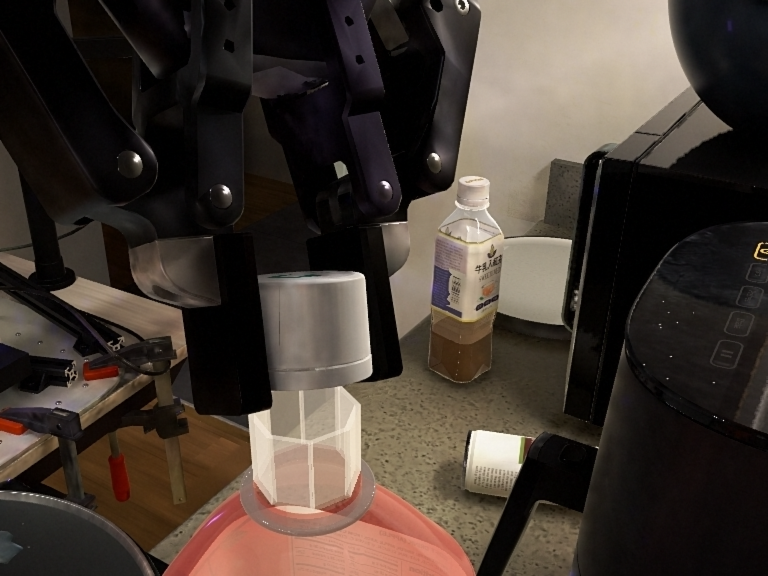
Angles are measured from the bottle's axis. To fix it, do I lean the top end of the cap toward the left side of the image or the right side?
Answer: Right side

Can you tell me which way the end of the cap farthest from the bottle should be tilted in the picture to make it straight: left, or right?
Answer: Right

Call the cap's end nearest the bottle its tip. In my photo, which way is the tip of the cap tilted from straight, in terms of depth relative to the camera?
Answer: Toward the camera

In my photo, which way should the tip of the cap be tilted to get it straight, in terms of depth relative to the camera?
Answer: Away from the camera
